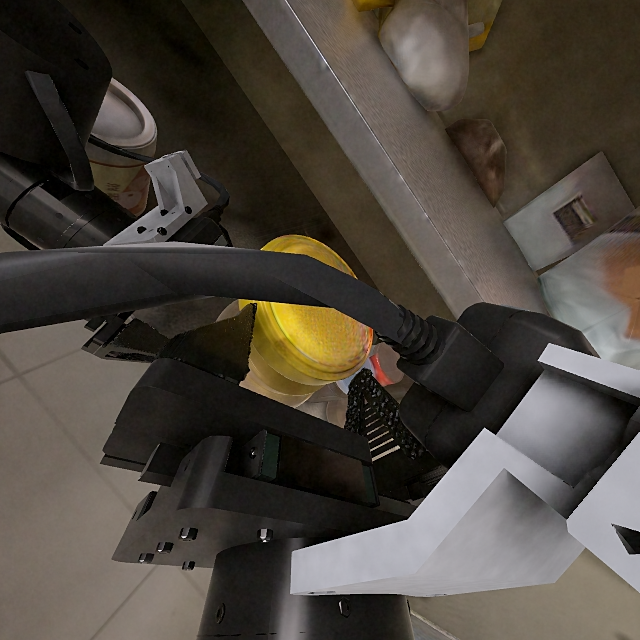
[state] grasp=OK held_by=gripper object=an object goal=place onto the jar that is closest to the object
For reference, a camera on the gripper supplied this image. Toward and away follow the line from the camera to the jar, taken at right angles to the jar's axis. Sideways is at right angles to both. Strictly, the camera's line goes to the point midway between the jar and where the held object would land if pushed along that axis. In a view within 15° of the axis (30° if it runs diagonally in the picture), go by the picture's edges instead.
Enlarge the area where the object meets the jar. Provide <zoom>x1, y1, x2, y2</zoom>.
<zoom>150, 230, 370, 450</zoom>
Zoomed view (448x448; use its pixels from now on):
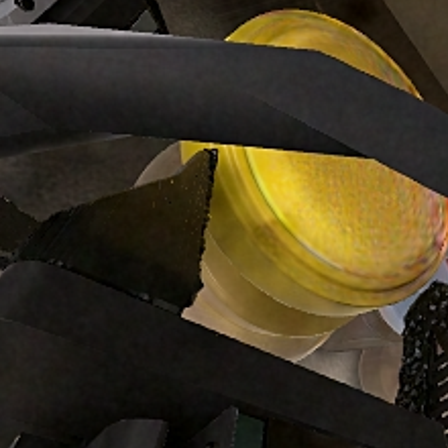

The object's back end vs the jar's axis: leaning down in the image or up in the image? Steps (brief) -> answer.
Leading end at [324, 164]
10 mm back along its center line: [340, 155]
If it were straight, that would be at [339, 154]
The difference has a component of 1.5 px down in the image
At about 2.59 px/mm, that's 1.5 / 2.59 = 0.6 mm
Its back end leans asin(0.6 / 10) = 3° that way, so its leading end points up in the image
Final answer: Down
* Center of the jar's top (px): [300, 210]
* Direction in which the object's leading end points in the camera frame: [-0.63, 0.32, 0.70]
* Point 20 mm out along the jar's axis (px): [324, 195]
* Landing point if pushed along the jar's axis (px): [281, 195]
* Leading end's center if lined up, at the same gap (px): [345, 182]
